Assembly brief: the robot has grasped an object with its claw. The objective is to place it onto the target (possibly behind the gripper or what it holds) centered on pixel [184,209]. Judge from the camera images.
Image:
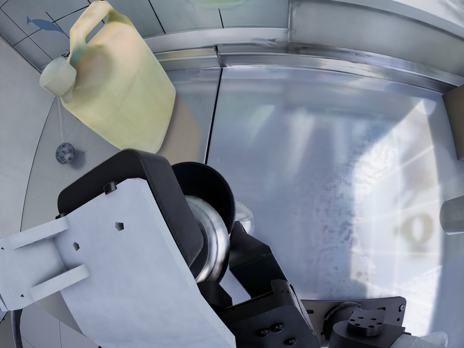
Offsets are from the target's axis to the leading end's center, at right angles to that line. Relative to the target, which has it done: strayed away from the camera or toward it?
toward
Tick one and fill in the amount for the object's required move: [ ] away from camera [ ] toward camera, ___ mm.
Away from camera, 1.2 mm
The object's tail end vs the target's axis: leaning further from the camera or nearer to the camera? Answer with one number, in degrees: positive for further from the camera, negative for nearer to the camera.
+8.1
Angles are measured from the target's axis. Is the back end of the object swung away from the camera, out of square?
Yes
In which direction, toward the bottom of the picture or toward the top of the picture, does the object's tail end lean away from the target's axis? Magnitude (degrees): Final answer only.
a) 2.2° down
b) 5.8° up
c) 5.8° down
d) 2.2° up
b
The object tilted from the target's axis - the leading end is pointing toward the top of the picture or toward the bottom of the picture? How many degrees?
Down, 5.8°
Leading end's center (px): [177, 248]
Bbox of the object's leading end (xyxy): [134, 195, 230, 303]
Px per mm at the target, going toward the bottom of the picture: 1.6
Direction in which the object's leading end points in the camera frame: [0.28, 0.37, 0.89]
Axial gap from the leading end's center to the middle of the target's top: 0.80 cm
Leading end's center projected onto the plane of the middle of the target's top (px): [182, 248]
